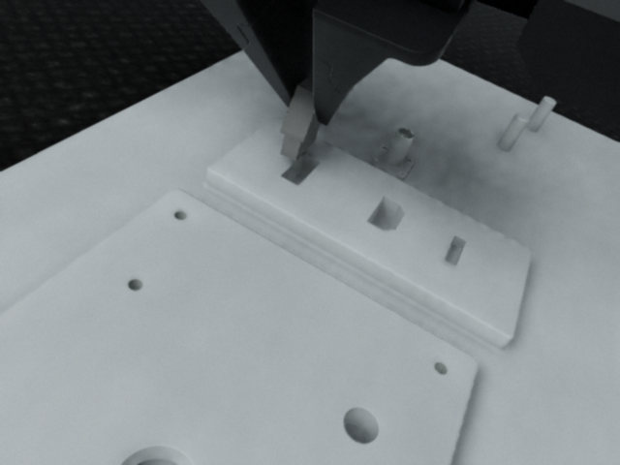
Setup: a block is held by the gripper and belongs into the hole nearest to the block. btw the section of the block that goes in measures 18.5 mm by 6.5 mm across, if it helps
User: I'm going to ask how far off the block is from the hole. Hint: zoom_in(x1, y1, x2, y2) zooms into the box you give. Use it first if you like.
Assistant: zoom_in(210, 70, 360, 220)
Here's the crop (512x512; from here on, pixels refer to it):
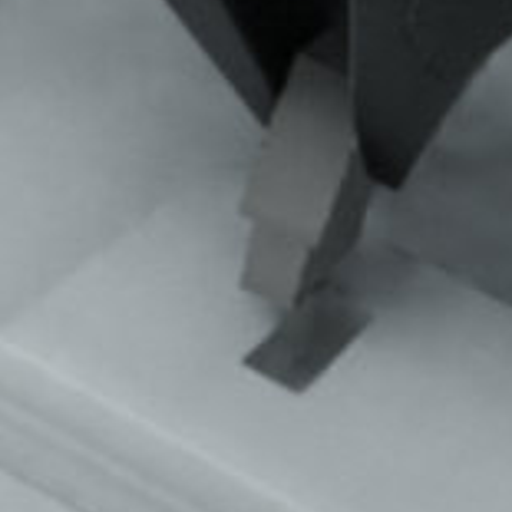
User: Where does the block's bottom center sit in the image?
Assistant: (300, 262)
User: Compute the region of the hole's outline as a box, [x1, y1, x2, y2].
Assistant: [239, 285, 378, 394]
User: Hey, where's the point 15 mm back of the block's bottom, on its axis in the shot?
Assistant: (331, 146)
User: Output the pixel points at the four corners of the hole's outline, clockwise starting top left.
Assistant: (239, 361), (322, 285), (378, 315), (299, 394)
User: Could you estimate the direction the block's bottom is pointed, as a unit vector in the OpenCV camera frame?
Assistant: [-0.23, 0.70, 0.67]
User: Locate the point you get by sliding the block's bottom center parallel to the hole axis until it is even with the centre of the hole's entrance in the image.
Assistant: (289, 302)
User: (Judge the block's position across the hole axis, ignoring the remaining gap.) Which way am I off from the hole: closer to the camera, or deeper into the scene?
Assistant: Deeper into the scene.
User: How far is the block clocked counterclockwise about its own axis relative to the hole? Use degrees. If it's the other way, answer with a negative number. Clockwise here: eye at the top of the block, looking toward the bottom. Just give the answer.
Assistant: 3
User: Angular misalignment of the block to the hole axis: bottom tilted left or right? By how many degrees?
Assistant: 1° right
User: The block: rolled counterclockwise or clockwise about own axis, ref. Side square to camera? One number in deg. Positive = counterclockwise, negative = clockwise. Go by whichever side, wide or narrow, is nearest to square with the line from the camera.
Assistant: -17
